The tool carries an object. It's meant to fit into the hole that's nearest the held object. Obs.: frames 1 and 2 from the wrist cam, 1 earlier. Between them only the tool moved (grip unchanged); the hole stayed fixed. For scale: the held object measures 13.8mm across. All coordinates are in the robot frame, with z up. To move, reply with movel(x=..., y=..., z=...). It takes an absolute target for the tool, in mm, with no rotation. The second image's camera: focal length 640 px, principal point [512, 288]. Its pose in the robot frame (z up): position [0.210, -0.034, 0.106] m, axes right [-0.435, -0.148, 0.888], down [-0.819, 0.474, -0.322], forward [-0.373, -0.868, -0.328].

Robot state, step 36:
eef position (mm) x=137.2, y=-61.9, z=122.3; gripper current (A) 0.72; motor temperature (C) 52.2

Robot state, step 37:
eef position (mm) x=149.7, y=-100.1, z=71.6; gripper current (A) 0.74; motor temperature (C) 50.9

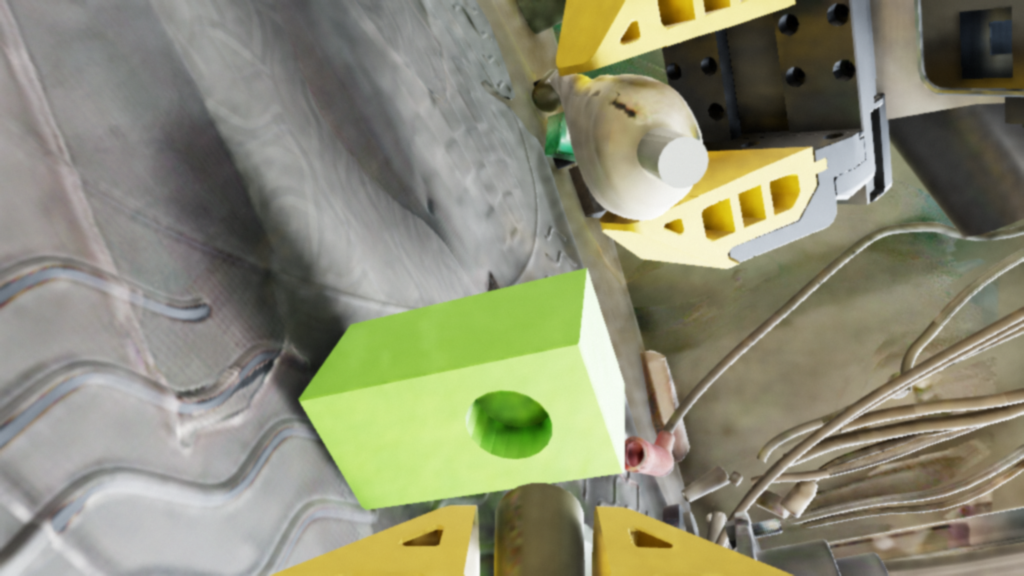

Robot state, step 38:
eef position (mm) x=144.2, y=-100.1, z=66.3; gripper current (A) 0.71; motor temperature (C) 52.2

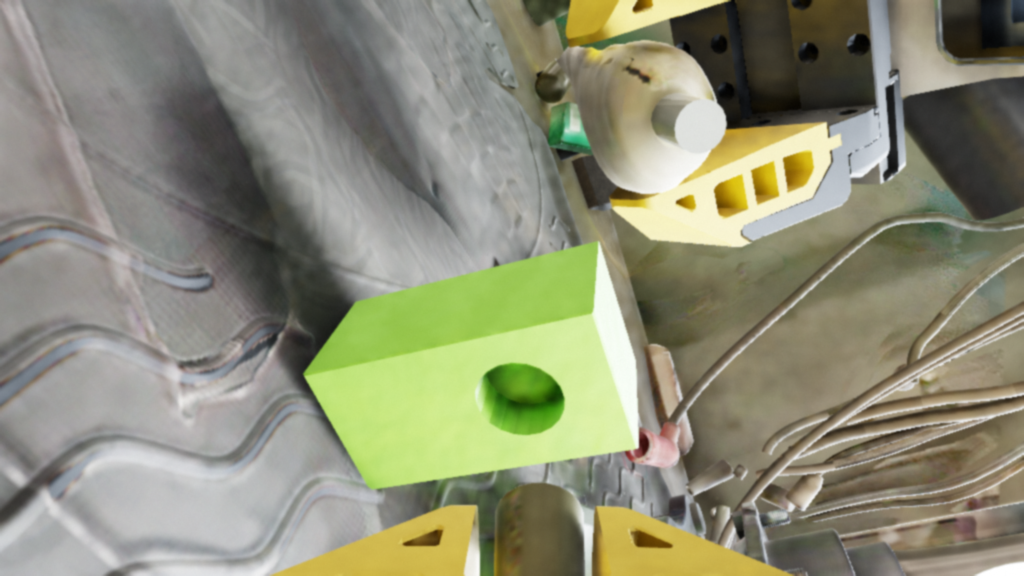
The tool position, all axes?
x=144.2, y=-100.1, z=66.3
